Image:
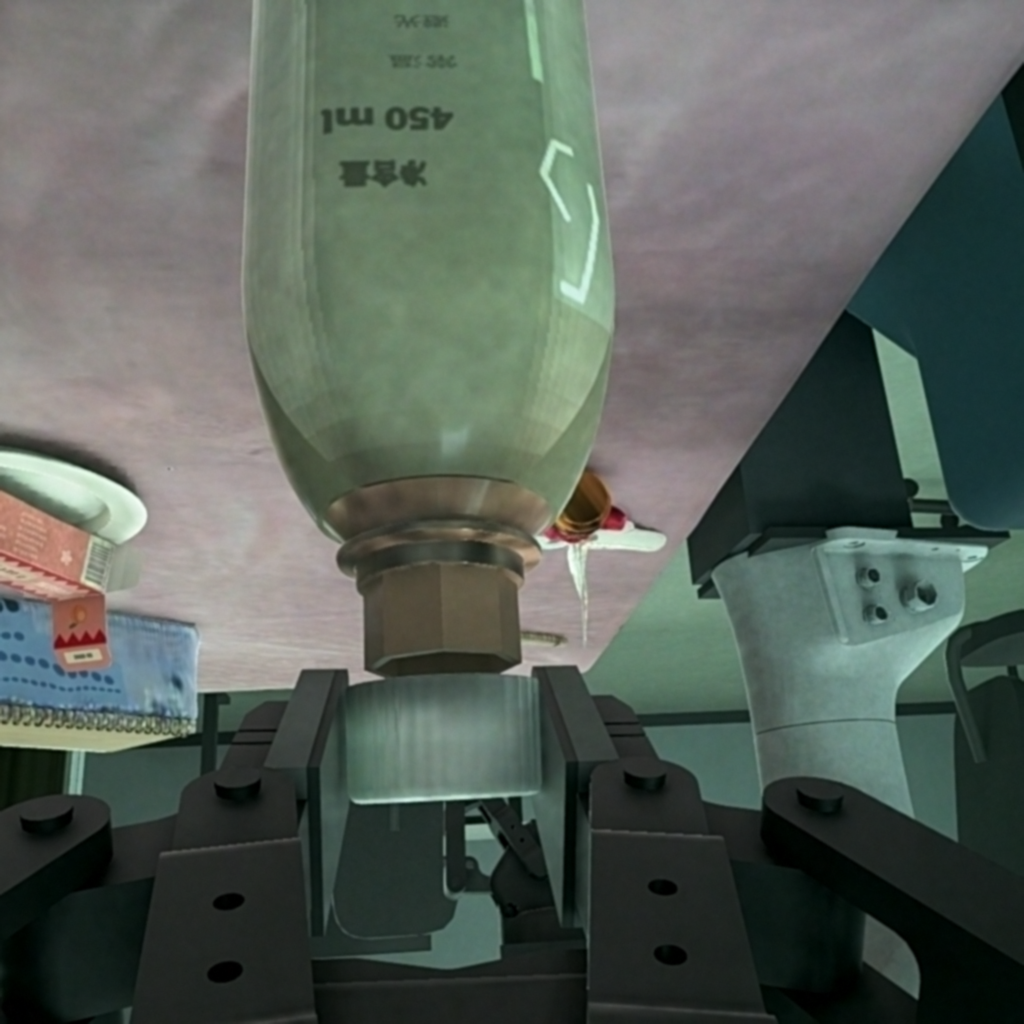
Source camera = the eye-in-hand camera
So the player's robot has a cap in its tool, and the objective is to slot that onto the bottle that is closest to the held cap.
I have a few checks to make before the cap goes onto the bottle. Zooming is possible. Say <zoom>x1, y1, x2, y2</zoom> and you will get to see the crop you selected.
<zoom>290, 550, 610, 870</zoom>
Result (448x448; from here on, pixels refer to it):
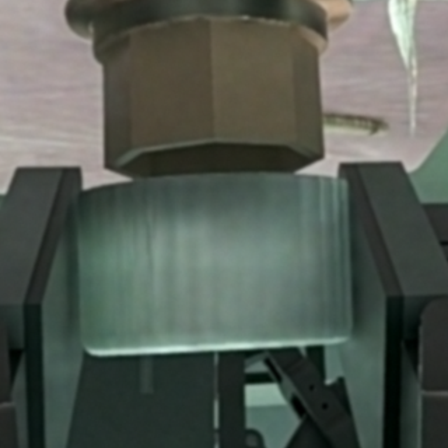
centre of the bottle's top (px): (215, 163)
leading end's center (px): (214, 188)
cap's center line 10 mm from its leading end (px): (217, 285)
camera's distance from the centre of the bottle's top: 15.4 cm
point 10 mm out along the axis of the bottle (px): (218, 258)
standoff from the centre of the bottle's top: 2.7 mm
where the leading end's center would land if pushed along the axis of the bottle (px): (213, 163)
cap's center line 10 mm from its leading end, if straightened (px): (217, 284)
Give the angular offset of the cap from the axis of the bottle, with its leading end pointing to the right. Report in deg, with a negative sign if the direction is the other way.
0
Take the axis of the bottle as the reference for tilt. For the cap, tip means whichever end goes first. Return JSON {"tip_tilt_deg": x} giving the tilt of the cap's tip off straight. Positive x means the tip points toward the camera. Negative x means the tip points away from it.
{"tip_tilt_deg": 5}
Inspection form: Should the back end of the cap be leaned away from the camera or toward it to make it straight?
The back end should be leaned 5° toward the camera.
